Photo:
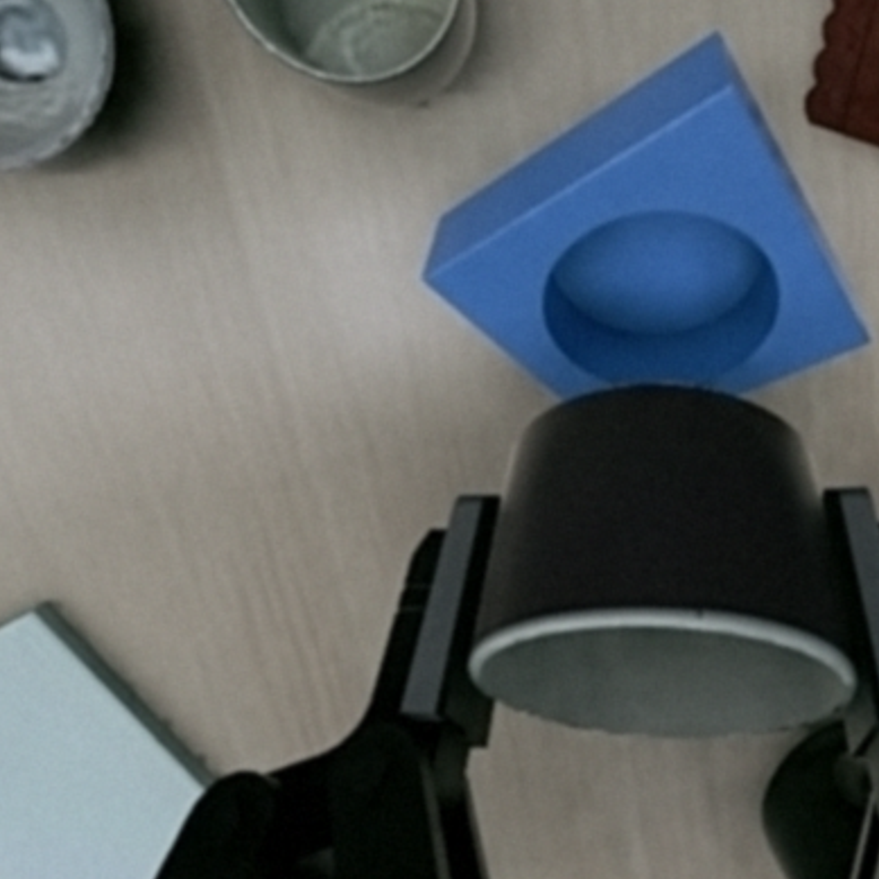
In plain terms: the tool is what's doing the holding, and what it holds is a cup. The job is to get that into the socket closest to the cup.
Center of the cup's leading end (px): (660, 470)
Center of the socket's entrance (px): (660, 312)
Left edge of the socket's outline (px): (543, 319)
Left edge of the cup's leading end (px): (519, 471)
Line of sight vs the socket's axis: 42°
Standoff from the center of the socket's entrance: 55.3 mm
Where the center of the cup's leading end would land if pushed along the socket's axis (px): (651, 285)
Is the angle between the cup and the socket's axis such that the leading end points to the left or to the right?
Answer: Right
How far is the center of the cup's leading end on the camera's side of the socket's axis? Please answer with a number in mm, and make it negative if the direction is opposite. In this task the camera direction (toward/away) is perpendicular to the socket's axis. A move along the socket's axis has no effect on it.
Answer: +9.2
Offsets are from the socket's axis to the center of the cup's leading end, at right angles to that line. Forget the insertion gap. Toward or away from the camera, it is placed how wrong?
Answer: Too much toward the camera
